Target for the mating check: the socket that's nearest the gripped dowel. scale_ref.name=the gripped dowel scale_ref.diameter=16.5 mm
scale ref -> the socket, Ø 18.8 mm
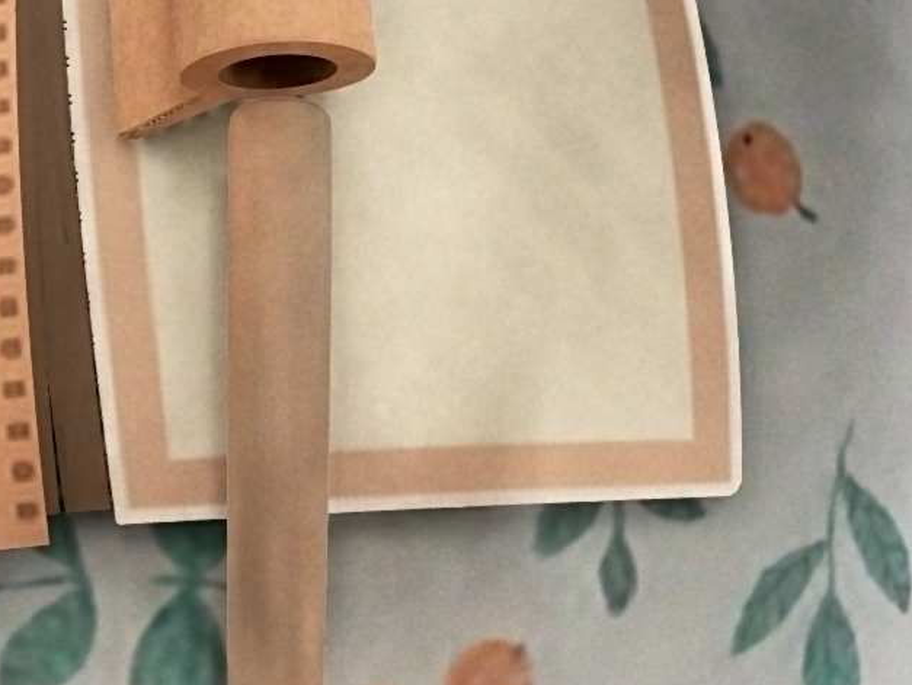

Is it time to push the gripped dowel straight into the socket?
Not yet. Tilt the gripped dowel's rear end 4.4° right, pivoting on its leading end. Shift the gripped dowel 4.3 mm towards the camera. Then slide it straight in.
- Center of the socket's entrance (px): (277, 72)
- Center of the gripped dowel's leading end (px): (280, 99)
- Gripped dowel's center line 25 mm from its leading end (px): (279, 247)
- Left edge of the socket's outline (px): (217, 77)
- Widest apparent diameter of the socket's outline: 120 px
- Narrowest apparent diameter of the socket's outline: 34 px
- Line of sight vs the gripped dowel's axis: 73.1°

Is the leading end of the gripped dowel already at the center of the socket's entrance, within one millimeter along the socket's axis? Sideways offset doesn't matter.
No
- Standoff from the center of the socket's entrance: 3.5 mm
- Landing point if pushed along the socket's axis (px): (279, 80)
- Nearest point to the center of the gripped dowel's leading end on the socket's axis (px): (279, 92)
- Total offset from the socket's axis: 4.3 mm
